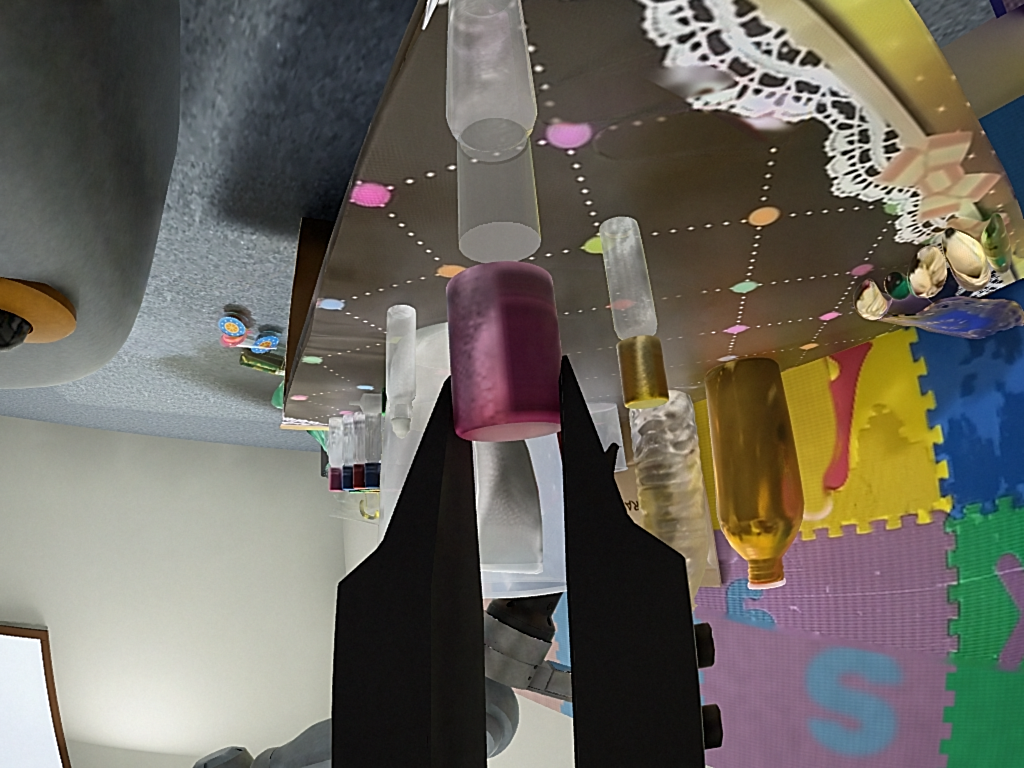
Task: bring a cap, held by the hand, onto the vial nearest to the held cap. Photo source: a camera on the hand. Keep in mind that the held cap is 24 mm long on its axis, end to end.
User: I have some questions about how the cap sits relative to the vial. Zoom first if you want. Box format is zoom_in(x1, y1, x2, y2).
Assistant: zoom_in(310, 140, 680, 510)
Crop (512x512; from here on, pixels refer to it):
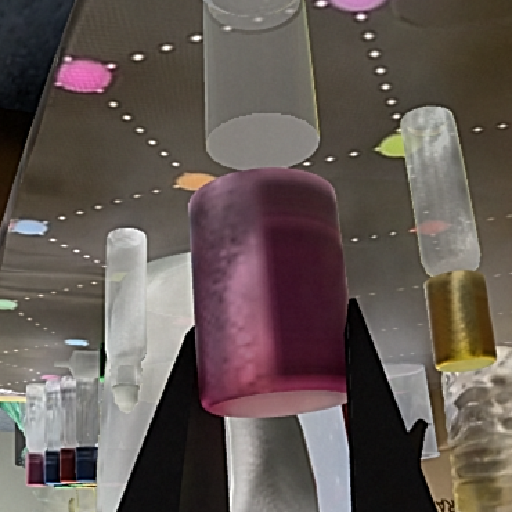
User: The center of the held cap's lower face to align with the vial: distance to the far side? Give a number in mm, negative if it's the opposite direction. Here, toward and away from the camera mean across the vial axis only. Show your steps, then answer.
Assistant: Leading end at (262, 202), vial at (262, 144)
Gap along the axis ≈ 4.5 mm
Pushed straight on, it lands at (260, 168)
Its miss has a component of 23.9 px to the far side
Scale that way ≈ 4.37 px/mm
Offset = 23.9 / 4.37 = 5.5 mm
Answer: -5.5
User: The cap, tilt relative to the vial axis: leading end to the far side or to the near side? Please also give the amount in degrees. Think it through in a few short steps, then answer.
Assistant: If it were straight, the cap would be seen about 64° from end-on
It's seen about 63° from end-on
Its back end leans 64 - 63 = 1° to the near side, so its leading end points to the far side
Answer: Far side, 1°
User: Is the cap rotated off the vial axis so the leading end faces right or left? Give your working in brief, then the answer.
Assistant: Leading end at (262, 202)
20 mm back along its center line: (277, 372)
If it were straight, that would be at (272, 373)
The difference has a component of 5.1 px right
At about 9.49 px/mm, that's 5.1 / 9.49 = 0.5 mm
Its back end leans asin(0.5 / 20) = 1° that way, so its leading end points left
Answer: Left
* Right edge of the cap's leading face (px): (335, 196)
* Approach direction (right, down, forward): [-0.06, -0.96, 0.27]
